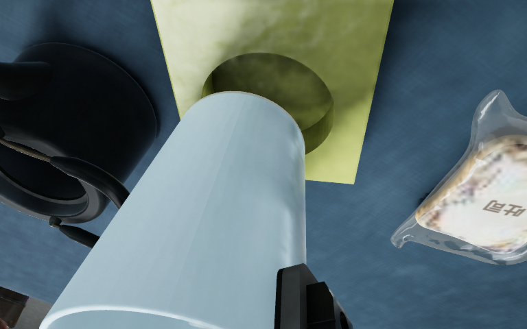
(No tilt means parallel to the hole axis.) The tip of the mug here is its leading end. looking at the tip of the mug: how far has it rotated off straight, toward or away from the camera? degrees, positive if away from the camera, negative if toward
+5°

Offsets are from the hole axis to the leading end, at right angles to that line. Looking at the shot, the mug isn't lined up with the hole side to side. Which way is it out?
Left

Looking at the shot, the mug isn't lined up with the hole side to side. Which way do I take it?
Right

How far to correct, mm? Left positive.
-7.9 mm

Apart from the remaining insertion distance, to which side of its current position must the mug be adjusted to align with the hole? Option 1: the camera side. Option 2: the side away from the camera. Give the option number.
1

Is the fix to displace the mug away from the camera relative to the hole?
No

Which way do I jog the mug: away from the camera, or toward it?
toward
